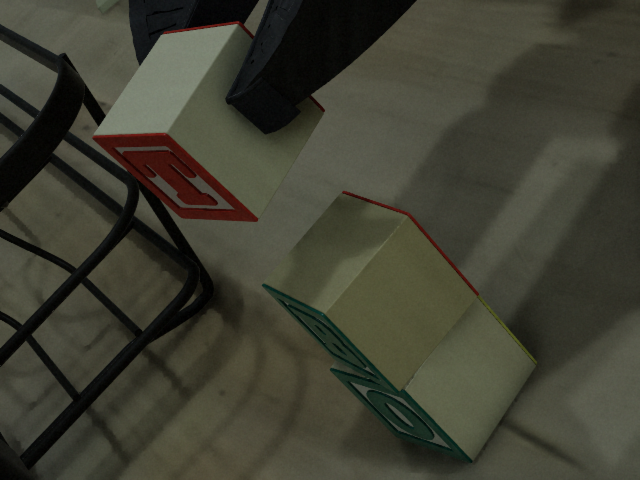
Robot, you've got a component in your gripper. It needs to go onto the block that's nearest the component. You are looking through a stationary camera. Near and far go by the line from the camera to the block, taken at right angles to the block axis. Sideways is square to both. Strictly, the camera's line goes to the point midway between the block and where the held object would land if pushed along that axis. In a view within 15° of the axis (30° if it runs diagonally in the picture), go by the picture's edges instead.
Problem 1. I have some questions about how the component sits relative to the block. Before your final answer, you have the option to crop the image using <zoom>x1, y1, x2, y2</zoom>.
<zoom>140, 0, 520, 380</zoom>
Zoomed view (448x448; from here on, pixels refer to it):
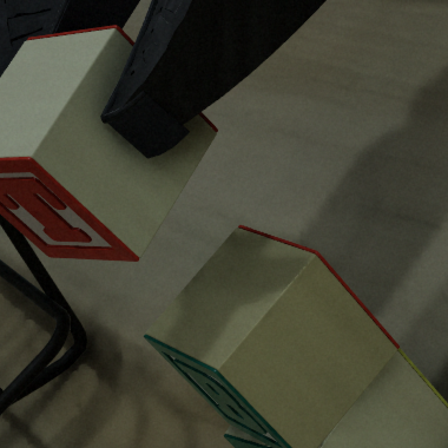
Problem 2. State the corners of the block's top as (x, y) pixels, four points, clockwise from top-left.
[238, 222], [318, 250], [214, 373], [140, 336]
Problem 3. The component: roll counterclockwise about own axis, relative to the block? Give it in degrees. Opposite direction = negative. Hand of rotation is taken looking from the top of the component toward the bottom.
13
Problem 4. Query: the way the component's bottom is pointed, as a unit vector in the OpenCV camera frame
[0.61, 0.59, 0.53]
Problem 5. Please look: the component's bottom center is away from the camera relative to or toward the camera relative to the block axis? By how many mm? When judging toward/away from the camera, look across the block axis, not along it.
Away, 6.2 mm
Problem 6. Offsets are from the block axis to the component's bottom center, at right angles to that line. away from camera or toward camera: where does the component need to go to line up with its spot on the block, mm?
toward camera, 6.2 mm
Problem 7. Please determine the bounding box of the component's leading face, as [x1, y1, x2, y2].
[48, 130, 220, 262]
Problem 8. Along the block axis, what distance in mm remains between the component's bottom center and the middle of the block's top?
26.0 mm
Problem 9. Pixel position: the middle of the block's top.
[227, 294]
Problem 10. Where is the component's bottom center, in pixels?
[132, 195]
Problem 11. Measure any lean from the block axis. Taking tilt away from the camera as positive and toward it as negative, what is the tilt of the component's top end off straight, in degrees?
-2°
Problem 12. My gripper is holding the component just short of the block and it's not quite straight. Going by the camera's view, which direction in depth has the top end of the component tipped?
Toward the camera
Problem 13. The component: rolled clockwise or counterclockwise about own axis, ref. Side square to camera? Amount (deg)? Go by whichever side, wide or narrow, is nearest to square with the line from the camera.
Counterclockwise, 24°
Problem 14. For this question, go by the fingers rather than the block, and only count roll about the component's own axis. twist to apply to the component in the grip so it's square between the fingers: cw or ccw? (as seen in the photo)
cw
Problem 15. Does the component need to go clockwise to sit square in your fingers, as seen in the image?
Yes
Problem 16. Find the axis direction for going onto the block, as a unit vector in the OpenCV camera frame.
[0.59, 0.64, 0.50]
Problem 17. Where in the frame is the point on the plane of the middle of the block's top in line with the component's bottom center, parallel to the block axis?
[214, 284]
